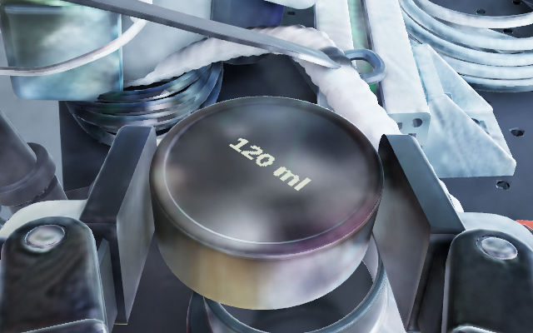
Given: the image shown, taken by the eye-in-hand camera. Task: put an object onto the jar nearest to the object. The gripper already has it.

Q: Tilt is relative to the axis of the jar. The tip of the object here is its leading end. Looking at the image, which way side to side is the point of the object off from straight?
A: Left
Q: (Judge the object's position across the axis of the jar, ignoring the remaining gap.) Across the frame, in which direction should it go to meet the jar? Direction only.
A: right
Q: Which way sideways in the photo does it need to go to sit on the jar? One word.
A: right
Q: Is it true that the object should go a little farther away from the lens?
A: No
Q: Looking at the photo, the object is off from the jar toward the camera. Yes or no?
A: No
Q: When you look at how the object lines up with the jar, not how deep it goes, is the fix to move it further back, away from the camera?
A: No
